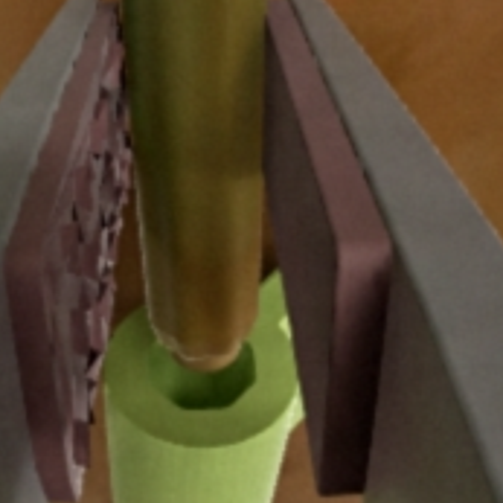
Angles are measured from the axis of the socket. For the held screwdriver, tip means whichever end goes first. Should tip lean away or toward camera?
away

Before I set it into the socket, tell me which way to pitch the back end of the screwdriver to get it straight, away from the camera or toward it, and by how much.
Toward the camera by 6°

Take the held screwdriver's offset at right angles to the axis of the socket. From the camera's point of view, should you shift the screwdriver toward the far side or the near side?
The far side

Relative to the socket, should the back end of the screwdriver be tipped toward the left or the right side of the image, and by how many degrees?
Toward the right side, 4 degrees
